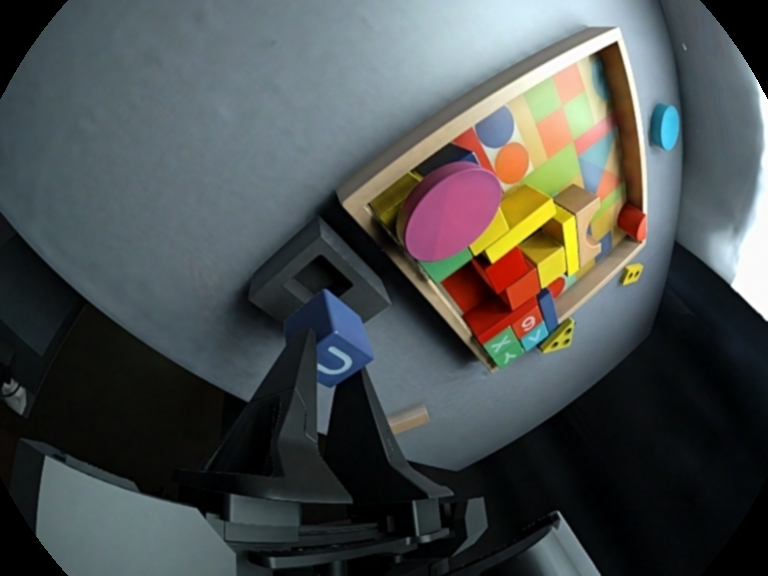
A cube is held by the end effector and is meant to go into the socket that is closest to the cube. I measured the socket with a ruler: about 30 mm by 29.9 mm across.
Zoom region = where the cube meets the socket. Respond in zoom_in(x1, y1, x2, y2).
zoom_in(220, 230, 380, 390)
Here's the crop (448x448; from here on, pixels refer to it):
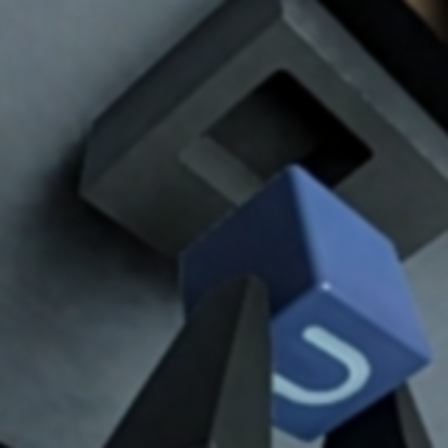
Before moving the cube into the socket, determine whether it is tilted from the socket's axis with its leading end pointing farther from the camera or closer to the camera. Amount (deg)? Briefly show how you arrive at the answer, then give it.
Leading end at (287, 249)
20 mm back along its center line: (305, 331)
If it were straight, that would be at (298, 330)
The difference has a component of 2.3 px farther from the camera
At about 4.07 px/mm, that's 2.3 / 4.07 = 0.6 mm
Its tail end leans asin(0.6 / 20) = 2° that way, so its leading end points closer to the camera
Answer: 2° closer
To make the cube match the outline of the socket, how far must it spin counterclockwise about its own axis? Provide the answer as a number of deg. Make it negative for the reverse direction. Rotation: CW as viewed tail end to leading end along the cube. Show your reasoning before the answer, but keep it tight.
Across its leading end, its midline runs from (231, 293) to (347, 203)
Matched to the socket, that would run from (231, 293) to (346, 202)
So it's rolled about 0°
Answer: 0
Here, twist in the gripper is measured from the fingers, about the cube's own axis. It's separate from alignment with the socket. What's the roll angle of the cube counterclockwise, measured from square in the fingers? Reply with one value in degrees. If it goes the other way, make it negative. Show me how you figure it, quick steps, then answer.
Across its leading end, its midline runs from (231, 293) to (347, 203)
Square in the fingers, that would run from (232, 293) to (345, 202)
So it's rolled about 2° clockwise
Answer: -2
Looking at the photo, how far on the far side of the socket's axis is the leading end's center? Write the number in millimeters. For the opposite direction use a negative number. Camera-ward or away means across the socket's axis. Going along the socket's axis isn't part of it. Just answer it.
2.2
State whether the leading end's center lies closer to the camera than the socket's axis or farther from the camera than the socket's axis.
farther
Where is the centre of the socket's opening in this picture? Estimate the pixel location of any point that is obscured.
(277, 155)
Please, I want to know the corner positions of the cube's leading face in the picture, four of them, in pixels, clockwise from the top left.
(174, 255), (292, 158), (395, 242), (283, 325)
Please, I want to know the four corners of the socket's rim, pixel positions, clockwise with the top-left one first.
(175, 156), (282, 65), (377, 154), (274, 233)
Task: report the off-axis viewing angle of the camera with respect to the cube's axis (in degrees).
44
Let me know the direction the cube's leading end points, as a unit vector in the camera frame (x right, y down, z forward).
[-0.30, -0.60, 0.74]
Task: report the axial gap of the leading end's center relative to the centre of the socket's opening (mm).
26.7
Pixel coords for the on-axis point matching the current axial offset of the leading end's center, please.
(288, 240)
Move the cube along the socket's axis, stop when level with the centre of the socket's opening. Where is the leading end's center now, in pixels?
(276, 164)
